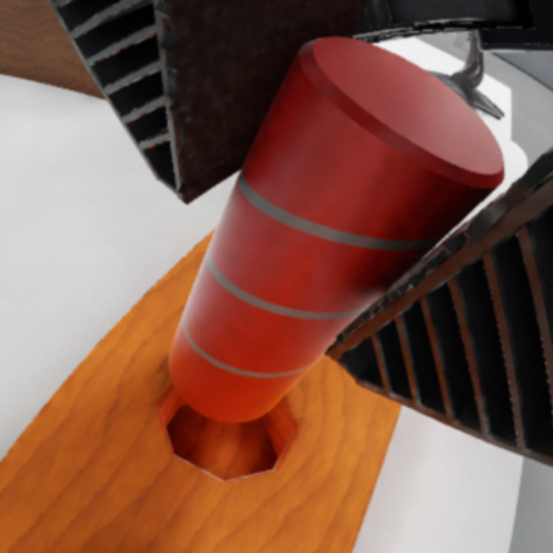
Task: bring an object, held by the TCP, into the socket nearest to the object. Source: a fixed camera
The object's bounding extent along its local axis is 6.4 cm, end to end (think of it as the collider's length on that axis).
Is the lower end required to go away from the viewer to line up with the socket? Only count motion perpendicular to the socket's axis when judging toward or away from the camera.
no
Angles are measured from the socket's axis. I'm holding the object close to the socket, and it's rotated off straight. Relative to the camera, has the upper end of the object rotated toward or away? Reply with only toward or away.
toward
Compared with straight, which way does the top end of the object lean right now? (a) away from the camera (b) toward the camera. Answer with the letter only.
b
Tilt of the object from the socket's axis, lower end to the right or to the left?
left
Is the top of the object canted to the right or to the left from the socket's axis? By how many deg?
8° right
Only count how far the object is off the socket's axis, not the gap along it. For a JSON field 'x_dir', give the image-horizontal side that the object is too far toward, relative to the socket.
left
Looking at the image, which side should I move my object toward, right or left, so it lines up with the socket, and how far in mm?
Right, 3.5 mm
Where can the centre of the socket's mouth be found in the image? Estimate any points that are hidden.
(230, 415)
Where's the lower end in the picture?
(227, 368)
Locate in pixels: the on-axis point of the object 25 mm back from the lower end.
(271, 298)
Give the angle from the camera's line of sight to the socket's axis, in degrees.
34
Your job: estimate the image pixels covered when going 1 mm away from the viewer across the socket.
4.2
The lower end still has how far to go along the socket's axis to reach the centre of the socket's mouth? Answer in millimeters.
4.4 mm
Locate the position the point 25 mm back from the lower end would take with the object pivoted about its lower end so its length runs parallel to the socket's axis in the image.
(257, 274)
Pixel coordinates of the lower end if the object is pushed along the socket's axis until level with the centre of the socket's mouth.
(223, 381)
